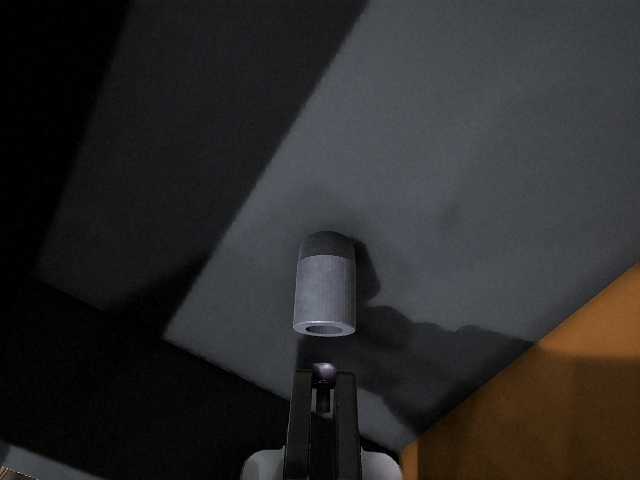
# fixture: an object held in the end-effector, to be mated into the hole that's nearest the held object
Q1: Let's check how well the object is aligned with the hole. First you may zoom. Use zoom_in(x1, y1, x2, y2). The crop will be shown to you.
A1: zoom_in(270, 290, 400, 420)
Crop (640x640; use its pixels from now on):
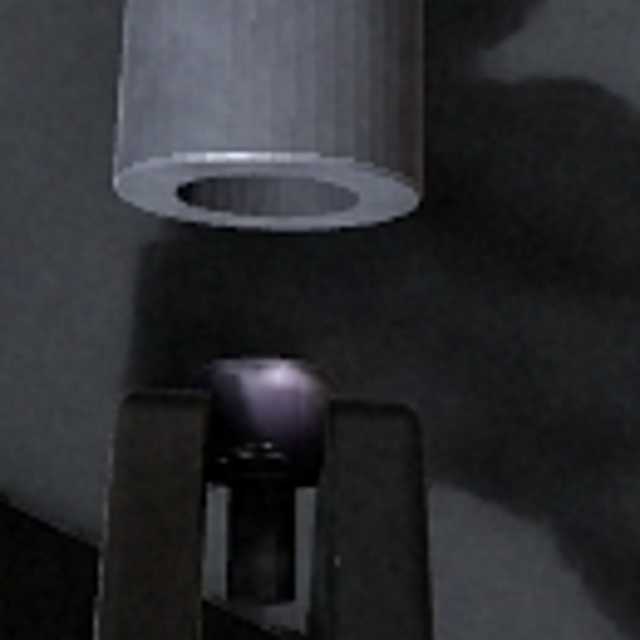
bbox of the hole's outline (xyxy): [174, 174, 360, 217]
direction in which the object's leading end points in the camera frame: [0.02, -0.88, 0.48]
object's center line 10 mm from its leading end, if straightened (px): (259,511)
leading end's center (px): (264,369)
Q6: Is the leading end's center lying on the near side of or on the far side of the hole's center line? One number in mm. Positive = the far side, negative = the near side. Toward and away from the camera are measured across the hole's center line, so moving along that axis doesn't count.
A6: +2.4
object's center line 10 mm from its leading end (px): (262,510)
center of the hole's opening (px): (267,196)
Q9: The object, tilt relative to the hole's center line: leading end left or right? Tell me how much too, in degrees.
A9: 1° left
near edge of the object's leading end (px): (264,353)
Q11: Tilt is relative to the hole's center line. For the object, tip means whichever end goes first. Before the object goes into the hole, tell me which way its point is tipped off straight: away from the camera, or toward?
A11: Away
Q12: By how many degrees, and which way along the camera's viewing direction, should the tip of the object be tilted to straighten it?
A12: 3° toward the camera
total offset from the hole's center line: 2.4 mm
